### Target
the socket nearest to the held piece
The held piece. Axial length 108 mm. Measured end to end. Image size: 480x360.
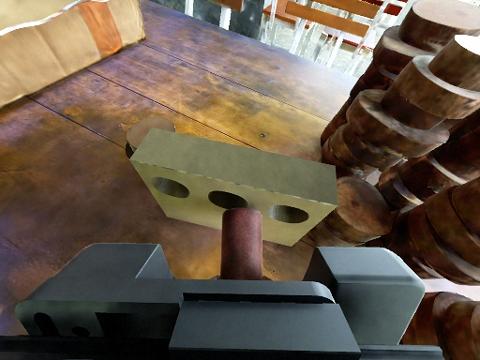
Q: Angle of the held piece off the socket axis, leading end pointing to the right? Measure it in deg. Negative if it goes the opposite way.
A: -13
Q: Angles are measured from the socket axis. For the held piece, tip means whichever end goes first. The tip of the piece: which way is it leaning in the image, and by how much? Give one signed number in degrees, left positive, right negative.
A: 13°
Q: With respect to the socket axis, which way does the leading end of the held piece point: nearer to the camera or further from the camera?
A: nearer
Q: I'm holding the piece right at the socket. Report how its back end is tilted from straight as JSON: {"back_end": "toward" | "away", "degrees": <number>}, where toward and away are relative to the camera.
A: {"back_end": "away", "degrees": 11}
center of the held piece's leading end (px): (242, 210)
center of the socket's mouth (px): (227, 201)
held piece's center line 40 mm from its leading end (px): (241, 262)
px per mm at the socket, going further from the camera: 0.5
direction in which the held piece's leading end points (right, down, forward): [0.02, -0.93, 0.36]
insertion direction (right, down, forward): [0.21, -0.81, 0.54]
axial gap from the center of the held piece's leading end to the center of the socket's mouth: 0.55 cm
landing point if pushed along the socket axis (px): (243, 204)
